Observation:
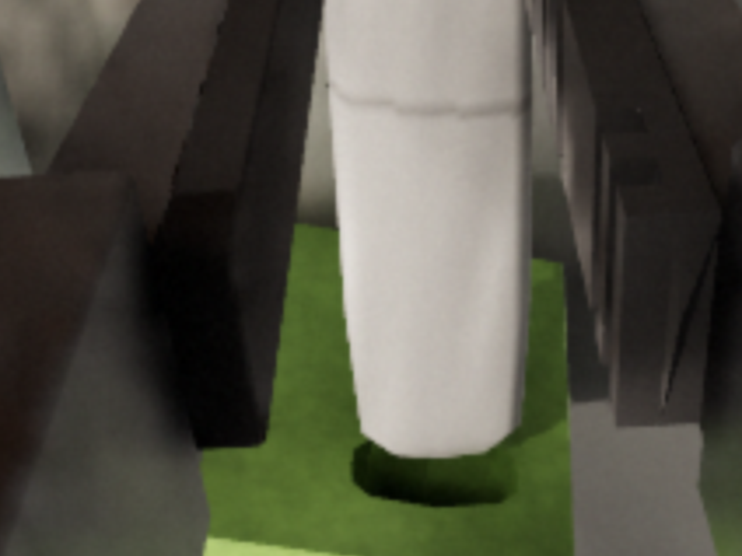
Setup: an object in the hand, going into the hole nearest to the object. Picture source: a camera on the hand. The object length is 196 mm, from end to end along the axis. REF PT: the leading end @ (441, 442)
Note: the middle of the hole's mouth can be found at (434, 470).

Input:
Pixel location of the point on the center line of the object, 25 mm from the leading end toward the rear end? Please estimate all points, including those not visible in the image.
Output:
(439, 309)
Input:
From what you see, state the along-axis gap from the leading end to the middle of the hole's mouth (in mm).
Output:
3.0
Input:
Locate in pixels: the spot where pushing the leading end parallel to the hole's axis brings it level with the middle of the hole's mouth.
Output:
(438, 457)
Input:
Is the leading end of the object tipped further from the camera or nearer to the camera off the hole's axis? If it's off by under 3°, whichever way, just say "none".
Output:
further
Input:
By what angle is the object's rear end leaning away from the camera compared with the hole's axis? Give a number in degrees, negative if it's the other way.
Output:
-7
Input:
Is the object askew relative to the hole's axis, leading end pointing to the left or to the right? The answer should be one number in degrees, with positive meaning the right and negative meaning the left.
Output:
7
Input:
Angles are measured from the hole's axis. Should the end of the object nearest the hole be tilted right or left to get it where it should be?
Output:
left
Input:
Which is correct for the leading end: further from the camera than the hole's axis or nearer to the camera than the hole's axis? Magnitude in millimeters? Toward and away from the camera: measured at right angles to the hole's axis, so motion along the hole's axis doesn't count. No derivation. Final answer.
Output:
2.0 mm further
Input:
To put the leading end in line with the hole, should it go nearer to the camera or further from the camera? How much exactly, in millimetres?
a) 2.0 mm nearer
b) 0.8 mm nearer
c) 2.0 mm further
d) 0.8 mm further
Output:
a
